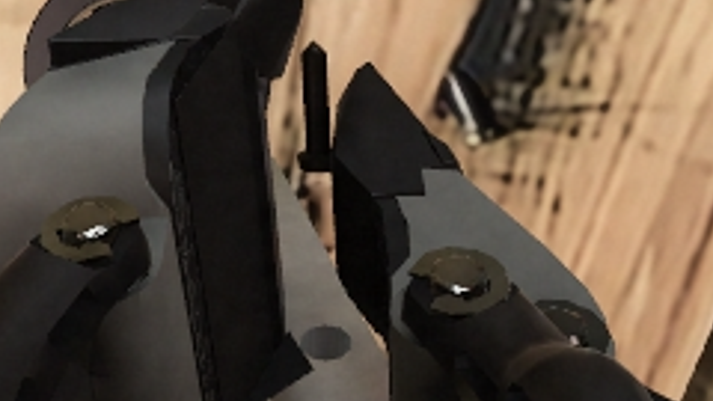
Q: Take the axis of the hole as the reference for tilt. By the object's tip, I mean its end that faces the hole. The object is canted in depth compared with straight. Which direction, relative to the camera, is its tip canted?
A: Toward the camera
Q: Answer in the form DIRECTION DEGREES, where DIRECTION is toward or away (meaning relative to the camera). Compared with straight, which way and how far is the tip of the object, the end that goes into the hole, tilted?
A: toward 10
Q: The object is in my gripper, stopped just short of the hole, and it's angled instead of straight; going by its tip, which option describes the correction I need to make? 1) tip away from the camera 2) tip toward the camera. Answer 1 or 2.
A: 1
